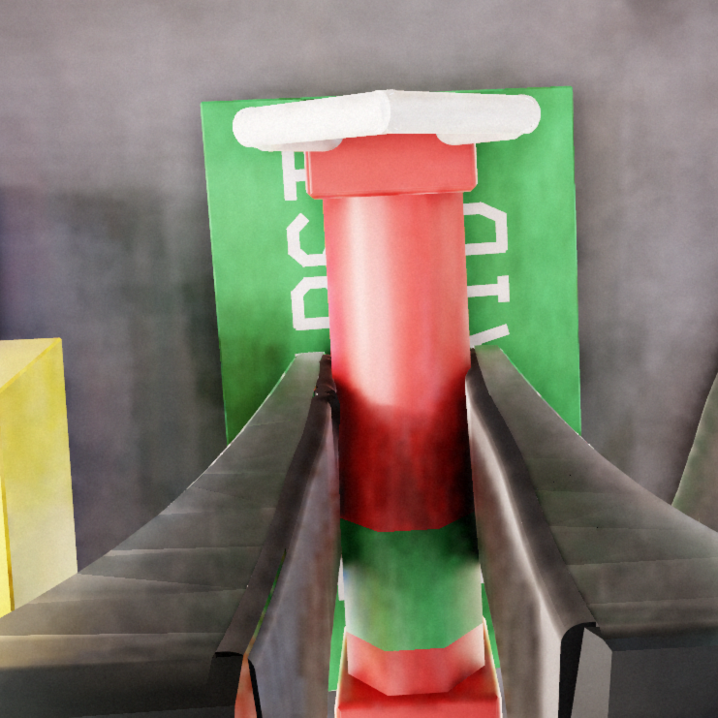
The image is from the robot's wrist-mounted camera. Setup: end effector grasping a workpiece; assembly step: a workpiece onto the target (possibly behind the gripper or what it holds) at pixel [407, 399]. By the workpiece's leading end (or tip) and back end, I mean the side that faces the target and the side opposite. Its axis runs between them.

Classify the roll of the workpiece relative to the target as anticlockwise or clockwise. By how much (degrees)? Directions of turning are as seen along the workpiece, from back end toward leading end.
0°

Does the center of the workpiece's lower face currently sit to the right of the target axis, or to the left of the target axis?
Left

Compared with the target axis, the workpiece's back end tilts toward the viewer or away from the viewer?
Toward

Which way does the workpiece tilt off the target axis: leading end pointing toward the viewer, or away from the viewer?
Away

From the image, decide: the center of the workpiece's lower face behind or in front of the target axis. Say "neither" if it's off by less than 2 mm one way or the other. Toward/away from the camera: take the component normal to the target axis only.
neither

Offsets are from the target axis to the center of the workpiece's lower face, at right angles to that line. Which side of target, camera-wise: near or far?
Near.

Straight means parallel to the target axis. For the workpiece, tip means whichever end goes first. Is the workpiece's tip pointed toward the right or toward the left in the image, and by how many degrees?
Toward the right, 4°
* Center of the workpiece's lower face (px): [404, 406]
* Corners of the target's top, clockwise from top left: [196, 99], [575, 83], [589, 659], [245, 706]
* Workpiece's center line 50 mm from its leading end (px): [408, 546]
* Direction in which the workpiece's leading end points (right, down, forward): [-0.03, -0.04, 1.00]
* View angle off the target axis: 20°
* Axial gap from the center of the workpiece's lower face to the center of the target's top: 4.9 mm
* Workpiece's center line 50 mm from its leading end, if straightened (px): [464, 581]
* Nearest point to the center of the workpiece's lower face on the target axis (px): [411, 410]
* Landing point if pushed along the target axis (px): [400, 396]
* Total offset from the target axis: 1.3 mm
